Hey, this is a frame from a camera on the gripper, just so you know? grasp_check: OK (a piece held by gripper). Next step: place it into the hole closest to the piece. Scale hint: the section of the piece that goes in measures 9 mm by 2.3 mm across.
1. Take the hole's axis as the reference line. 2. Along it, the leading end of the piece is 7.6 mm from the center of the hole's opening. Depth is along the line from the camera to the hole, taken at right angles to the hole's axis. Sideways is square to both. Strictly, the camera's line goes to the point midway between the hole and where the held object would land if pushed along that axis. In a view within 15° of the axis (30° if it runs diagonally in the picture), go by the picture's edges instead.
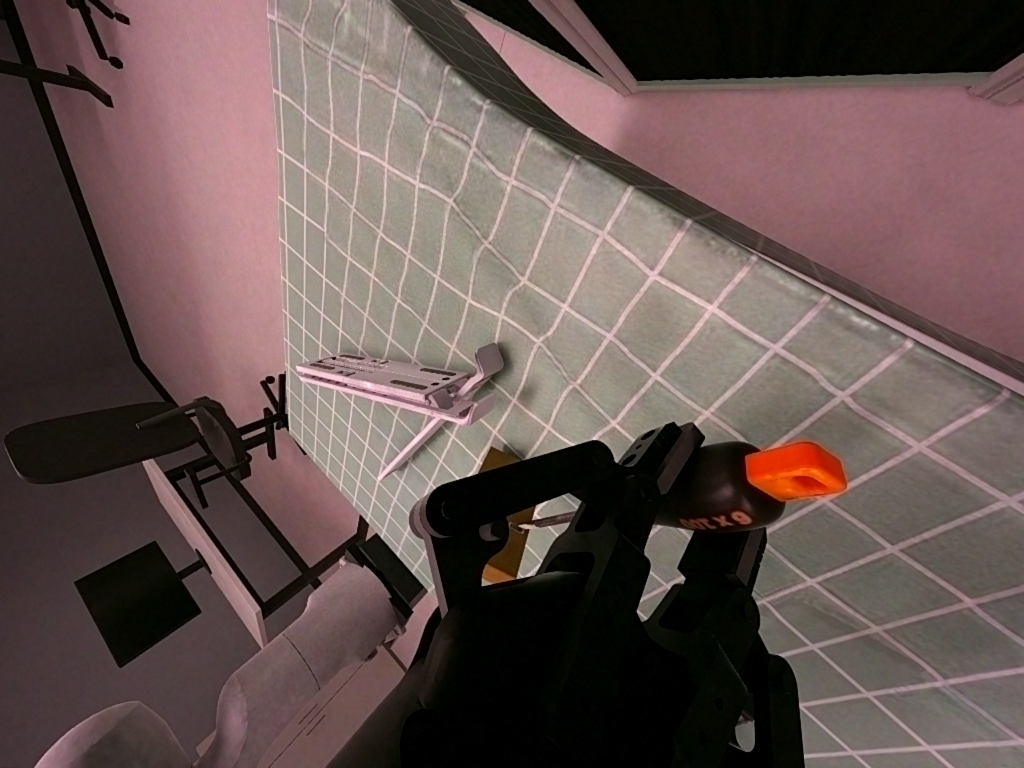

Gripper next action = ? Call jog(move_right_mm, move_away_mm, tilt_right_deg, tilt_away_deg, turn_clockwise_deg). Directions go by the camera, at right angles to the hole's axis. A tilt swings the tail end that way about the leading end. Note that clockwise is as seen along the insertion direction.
jog(-2.7, 1.8, -17, 15, 10)
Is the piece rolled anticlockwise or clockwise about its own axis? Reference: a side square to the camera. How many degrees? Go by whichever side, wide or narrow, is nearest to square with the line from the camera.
clockwise, 27.7 degrees
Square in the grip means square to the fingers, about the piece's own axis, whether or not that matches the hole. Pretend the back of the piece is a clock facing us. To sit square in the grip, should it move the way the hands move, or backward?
It should move the way the hands move, 29.6°.
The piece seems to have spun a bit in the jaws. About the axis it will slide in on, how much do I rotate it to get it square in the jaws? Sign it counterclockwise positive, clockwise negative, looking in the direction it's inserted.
-29.6°
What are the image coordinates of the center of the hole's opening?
[516, 527]
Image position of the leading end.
[521, 526]
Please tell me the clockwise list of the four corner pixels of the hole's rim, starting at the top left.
[510, 522], [523, 528], [522, 533], [509, 527]
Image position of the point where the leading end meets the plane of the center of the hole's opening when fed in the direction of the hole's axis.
[518, 531]
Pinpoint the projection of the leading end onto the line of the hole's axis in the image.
[520, 522]
